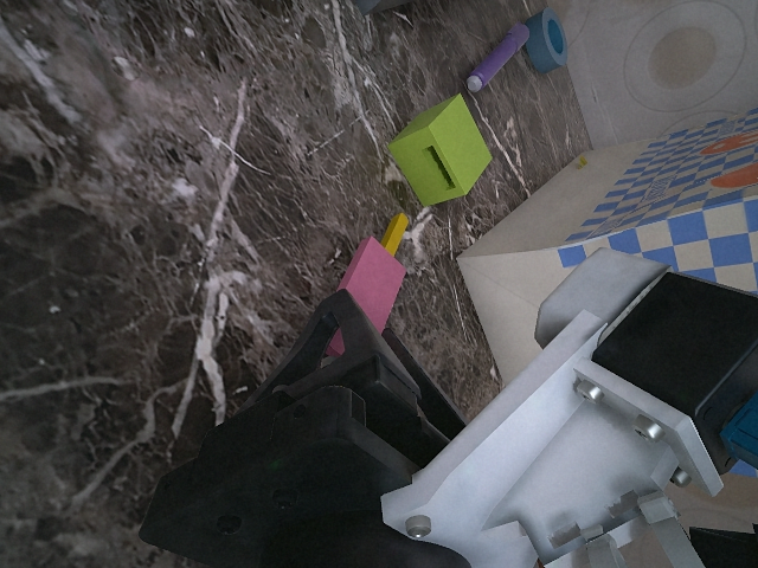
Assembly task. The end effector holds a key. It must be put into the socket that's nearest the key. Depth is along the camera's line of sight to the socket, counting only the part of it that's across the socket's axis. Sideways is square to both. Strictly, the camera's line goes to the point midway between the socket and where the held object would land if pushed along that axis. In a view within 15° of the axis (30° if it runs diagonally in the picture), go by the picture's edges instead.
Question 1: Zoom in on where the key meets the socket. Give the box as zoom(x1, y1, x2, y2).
zoom(220, 60, 470, 310)
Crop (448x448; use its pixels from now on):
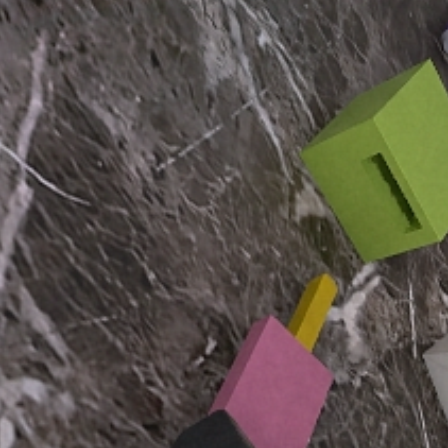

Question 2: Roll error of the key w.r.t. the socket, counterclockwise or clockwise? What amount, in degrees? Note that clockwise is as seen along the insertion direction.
6 degrees counterclockwise

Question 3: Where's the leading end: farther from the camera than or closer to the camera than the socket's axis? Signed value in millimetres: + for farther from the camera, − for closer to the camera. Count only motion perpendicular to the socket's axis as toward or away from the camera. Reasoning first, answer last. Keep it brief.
Leading end at (325, 279), socket at (391, 195)
Gap along the axis ≈ 34.7 mm
Pushed straight in, it lands at (373, 221)
Its miss has a component of 31.6 px farther from the camera
Scale that way ≈ 2.34 px/mm
Offset = 31.6 / 2.34 = 13.5 mm
=> 13.5

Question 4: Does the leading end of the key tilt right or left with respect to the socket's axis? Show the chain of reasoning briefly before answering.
Leading end at (325, 279)
50 mm back along its center line: (273, 397)
If it were straight, that would be at (241, 382)
The difference has a component of 34.2 px right
At about 3.57 px/mm, that's 34.2 / 3.57 = 9.6 mm
Its rear end leans asin(9.6 / 50) = 11° that way, so its leading end points left
=> left

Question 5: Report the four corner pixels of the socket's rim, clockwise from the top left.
(359, 161), (380, 152), (422, 228), (401, 234)

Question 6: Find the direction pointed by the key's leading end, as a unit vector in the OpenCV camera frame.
[0.32, -0.75, 0.57]

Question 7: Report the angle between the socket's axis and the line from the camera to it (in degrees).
40
